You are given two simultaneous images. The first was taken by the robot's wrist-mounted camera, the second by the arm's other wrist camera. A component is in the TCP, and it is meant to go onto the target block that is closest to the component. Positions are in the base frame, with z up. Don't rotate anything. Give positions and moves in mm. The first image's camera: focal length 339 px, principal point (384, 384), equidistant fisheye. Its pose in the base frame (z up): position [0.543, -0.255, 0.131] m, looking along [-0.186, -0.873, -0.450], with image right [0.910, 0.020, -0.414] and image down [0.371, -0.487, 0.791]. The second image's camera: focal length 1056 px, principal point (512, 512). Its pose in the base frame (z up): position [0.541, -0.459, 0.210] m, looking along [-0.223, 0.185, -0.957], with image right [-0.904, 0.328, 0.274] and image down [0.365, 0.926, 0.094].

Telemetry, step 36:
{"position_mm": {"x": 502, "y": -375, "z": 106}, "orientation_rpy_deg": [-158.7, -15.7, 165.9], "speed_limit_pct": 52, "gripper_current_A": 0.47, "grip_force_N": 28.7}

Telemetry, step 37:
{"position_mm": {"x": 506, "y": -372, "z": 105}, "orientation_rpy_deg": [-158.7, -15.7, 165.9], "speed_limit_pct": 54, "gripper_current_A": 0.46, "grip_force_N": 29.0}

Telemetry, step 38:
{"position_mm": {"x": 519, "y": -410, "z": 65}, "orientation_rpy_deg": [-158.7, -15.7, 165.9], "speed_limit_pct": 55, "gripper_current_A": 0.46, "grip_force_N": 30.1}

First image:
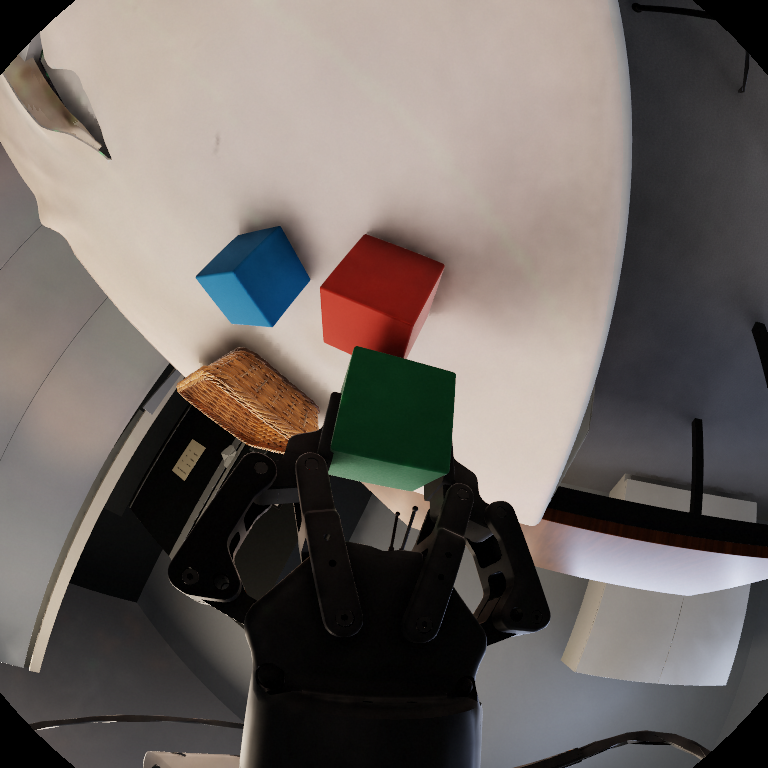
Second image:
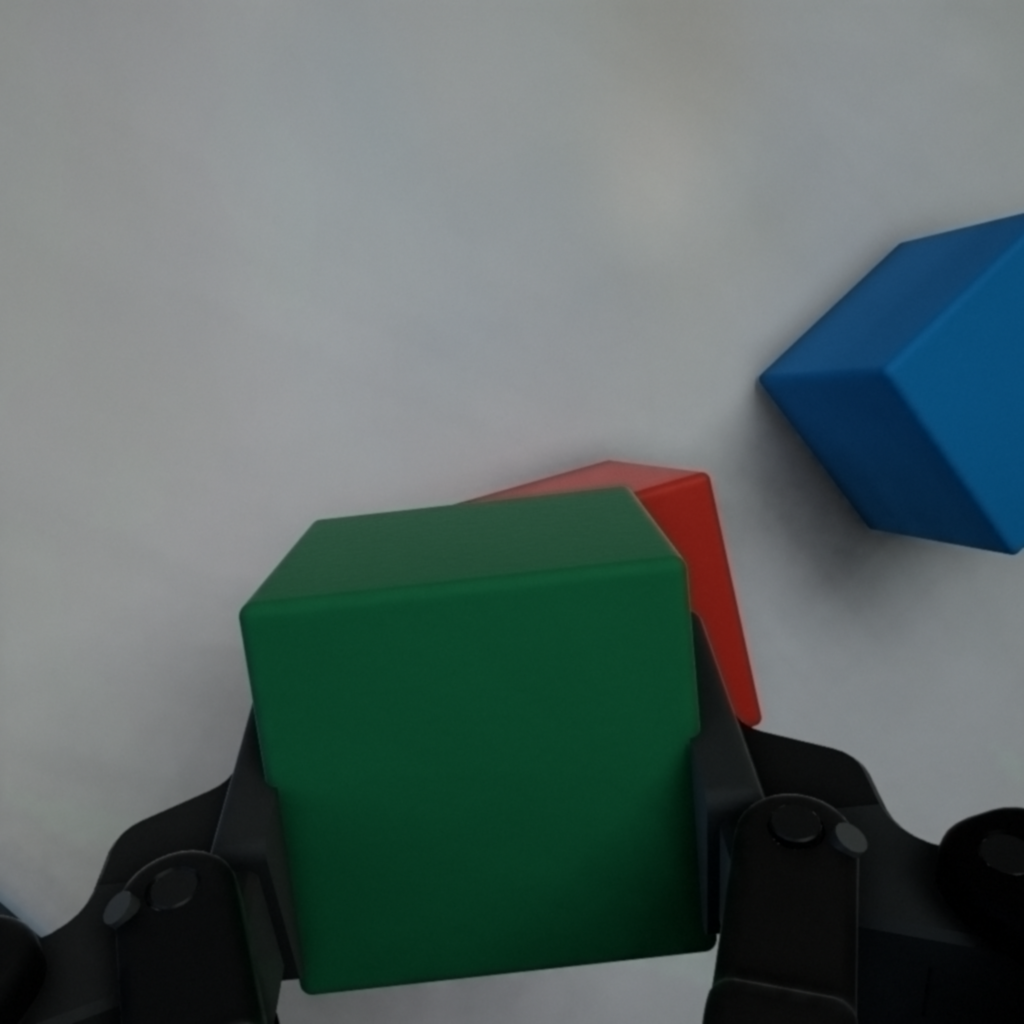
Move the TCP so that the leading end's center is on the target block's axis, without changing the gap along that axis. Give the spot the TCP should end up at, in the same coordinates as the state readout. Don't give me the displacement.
{"x": 495, "y": -398, "z": 65}

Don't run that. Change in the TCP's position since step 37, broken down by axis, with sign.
{"x": 13, "y": -38, "z": -40}
